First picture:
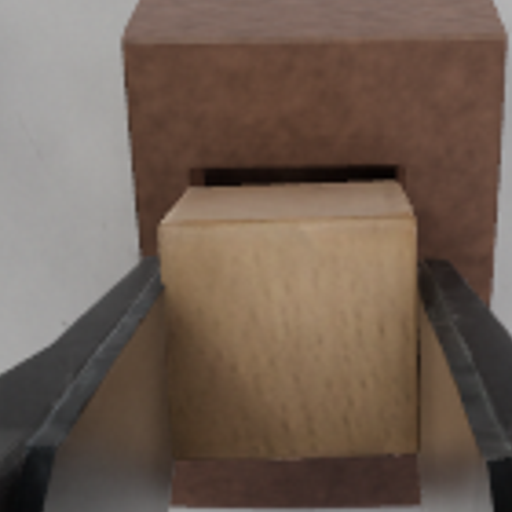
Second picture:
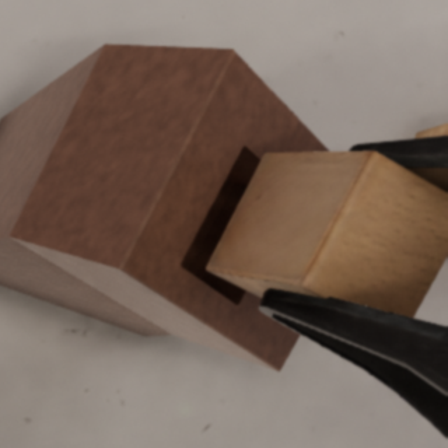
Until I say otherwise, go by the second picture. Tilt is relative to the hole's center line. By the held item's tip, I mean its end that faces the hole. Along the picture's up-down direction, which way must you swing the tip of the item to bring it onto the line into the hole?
Upward
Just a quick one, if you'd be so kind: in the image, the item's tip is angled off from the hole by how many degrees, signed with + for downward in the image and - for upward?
+4.8°
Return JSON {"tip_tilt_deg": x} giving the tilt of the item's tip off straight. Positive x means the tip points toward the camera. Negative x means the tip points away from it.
{"tip_tilt_deg": -19.0}
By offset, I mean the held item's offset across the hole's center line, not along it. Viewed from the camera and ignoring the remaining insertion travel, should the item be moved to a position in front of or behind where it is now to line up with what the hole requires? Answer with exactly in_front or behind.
behind
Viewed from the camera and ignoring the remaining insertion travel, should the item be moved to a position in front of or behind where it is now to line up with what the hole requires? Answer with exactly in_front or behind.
behind
